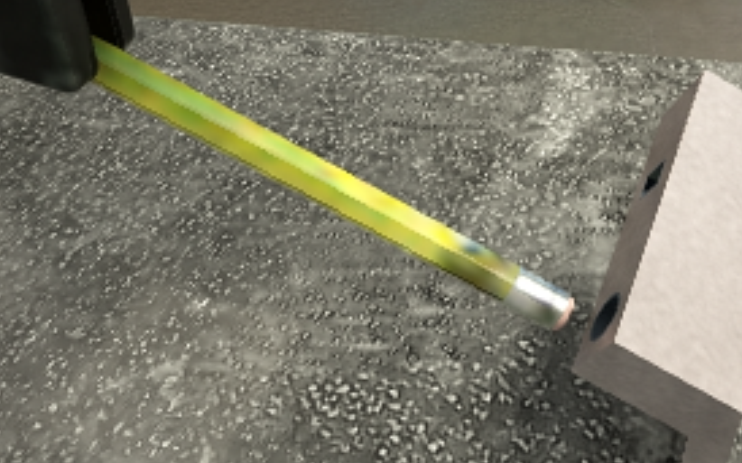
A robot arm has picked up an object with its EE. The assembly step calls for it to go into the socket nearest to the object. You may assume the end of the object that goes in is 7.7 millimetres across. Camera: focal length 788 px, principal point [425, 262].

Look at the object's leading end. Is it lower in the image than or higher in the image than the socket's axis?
lower
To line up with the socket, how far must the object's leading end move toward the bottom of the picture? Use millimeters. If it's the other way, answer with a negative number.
-3
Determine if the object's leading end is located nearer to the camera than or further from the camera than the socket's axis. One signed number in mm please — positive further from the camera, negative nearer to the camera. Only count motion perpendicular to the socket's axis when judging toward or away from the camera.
-1
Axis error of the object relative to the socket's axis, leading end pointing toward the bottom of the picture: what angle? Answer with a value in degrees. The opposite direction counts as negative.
0
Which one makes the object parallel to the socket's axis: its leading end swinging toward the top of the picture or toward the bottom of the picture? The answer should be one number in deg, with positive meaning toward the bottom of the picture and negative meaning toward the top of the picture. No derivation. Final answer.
0
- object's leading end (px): [567, 313]
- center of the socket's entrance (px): [605, 316]
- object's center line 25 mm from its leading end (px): [443, 247]
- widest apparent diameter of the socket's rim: 49 px
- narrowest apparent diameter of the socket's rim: 14 px
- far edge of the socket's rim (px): [599, 313]
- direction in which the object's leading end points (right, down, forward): [0.88, 0.48, 0.04]
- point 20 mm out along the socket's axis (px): [508, 263]
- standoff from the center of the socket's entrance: 6 mm
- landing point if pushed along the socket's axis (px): [598, 331]
